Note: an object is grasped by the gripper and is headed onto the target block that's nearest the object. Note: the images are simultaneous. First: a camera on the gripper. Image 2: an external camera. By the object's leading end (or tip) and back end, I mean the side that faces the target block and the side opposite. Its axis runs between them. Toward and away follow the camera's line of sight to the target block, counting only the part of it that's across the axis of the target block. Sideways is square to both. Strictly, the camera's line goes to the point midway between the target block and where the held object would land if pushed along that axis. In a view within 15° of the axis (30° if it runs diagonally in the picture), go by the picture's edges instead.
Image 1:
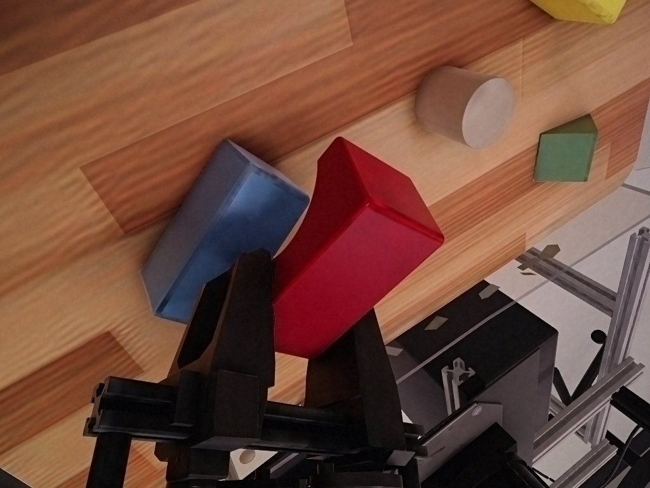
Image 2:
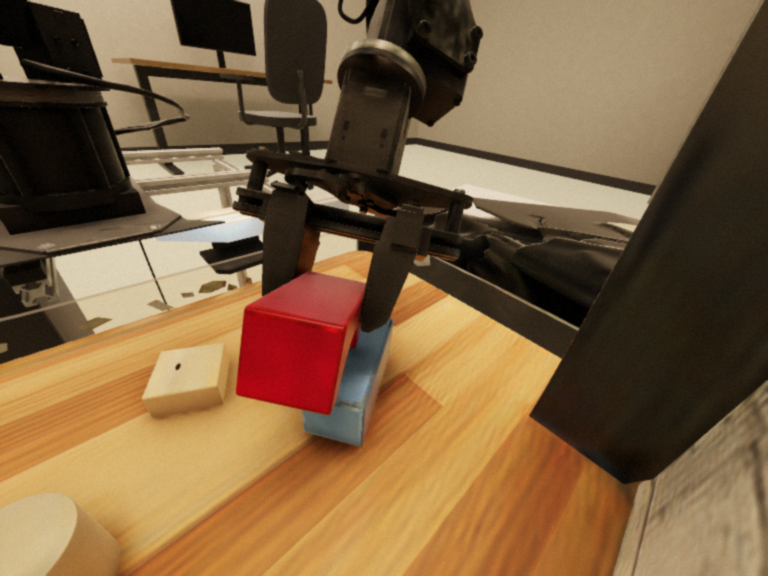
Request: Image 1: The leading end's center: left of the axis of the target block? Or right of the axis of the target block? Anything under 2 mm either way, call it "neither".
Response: right
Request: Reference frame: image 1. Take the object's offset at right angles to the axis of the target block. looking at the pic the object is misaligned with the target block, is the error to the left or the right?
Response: to the right
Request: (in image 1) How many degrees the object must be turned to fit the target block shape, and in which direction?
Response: 7° clockwise
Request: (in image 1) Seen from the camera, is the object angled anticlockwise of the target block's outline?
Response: Yes
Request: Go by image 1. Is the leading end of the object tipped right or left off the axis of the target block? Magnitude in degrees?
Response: right, 20°
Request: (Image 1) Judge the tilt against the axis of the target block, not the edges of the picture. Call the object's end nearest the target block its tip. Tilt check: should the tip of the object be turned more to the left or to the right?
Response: left
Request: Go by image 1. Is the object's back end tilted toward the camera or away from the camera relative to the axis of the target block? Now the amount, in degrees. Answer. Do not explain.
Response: away, 4°
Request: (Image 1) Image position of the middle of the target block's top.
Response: (235, 257)
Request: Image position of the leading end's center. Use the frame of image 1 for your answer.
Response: (314, 224)
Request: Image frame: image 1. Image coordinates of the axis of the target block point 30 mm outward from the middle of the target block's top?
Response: (270, 308)
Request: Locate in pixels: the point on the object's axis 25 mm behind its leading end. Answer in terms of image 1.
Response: (332, 282)
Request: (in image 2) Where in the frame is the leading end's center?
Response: (311, 362)
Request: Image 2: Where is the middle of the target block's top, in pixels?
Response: (353, 348)
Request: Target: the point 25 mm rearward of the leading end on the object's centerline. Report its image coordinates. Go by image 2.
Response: (320, 303)
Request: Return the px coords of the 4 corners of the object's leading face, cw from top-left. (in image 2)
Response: (300, 328), (358, 341), (329, 420), (234, 398)
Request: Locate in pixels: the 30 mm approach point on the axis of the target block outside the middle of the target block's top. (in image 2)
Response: (355, 297)
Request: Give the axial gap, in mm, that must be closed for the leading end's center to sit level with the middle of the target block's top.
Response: 12.5 mm
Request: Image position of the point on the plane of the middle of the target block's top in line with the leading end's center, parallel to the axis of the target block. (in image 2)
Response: (312, 383)
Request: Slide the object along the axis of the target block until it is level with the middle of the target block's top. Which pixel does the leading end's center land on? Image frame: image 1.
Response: (297, 208)
